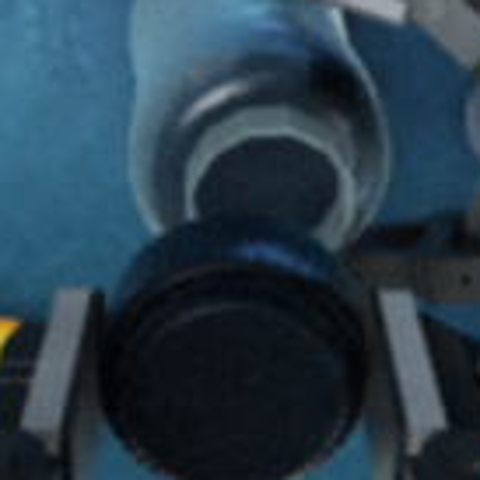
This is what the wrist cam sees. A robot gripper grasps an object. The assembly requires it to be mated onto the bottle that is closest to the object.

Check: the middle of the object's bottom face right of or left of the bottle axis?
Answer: left
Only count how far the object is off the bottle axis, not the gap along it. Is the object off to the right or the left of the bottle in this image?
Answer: The left
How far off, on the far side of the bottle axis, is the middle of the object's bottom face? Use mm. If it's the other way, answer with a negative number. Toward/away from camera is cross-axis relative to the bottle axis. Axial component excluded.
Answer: -8.9
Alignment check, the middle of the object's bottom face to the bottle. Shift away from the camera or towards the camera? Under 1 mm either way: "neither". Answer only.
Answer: away
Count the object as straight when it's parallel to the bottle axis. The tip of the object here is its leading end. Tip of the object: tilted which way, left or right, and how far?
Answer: 4° to the right
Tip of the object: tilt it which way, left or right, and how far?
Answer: 4° to the left
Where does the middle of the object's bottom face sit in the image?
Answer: (234, 326)
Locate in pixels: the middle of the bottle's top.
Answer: (269, 206)
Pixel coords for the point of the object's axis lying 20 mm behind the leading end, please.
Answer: (233, 402)
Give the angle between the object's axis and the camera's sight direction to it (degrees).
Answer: 32°
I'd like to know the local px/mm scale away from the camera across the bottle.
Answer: 4.3
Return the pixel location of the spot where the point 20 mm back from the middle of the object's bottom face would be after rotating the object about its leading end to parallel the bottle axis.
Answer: (241, 401)
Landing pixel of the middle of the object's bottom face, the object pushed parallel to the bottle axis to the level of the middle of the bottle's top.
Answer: (219, 175)
